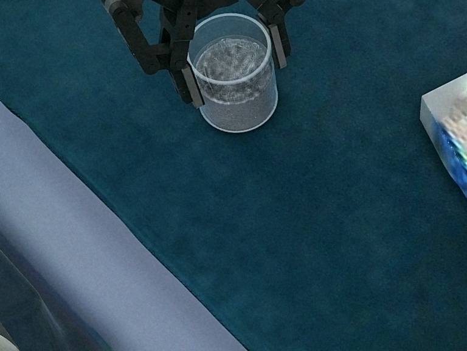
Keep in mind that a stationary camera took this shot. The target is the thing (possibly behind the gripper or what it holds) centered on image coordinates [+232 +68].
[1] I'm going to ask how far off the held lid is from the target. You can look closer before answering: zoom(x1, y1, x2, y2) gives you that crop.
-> zoom(140, 0, 300, 160)
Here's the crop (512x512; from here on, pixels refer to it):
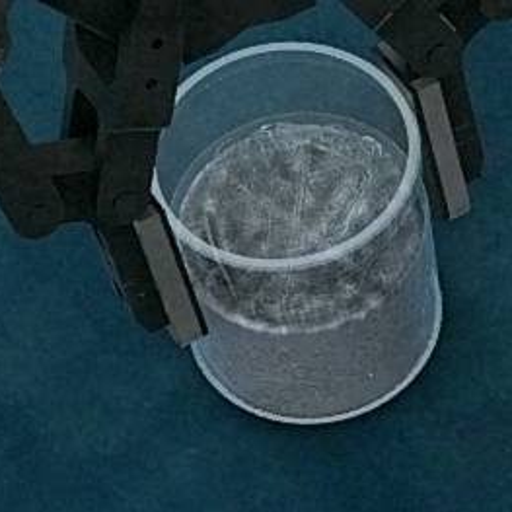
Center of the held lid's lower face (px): (284, 171)
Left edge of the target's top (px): (166, 243)
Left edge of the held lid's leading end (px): (149, 196)
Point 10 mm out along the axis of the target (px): (292, 194)
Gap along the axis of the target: 15 mm
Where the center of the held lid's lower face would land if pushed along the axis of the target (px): (292, 210)
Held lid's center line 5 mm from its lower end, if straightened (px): (282, 158)
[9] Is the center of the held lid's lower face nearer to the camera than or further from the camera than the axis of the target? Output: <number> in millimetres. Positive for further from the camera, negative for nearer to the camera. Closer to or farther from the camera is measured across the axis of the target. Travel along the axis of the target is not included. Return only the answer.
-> 3
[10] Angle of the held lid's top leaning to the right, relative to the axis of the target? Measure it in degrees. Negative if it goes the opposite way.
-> 0
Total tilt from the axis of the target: 1 deg
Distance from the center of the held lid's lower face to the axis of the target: 3 mm
